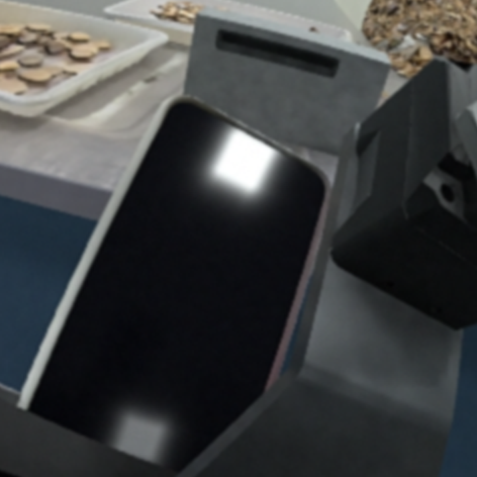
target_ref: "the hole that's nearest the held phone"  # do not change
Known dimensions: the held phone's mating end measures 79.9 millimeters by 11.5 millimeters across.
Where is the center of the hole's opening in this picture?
(276, 53)

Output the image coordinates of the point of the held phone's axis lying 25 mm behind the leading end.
(234, 185)

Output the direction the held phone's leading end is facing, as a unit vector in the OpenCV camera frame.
[0.33, -0.85, 0.41]

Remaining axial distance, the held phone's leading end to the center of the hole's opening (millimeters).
Unclear from this far: about 130 to 163 mm. A closer look would settle it.

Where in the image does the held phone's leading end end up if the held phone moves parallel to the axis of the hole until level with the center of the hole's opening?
(280, 54)

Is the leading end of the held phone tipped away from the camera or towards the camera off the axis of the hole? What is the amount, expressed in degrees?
29° towards

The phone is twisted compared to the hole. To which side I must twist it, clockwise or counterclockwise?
Counterclockwise

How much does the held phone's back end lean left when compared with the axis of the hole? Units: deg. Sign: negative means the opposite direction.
3

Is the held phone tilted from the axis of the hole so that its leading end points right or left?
Right

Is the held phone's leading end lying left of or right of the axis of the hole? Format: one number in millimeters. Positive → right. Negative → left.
2.4

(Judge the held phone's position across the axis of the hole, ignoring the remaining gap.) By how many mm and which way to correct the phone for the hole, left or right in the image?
2.4 mm left
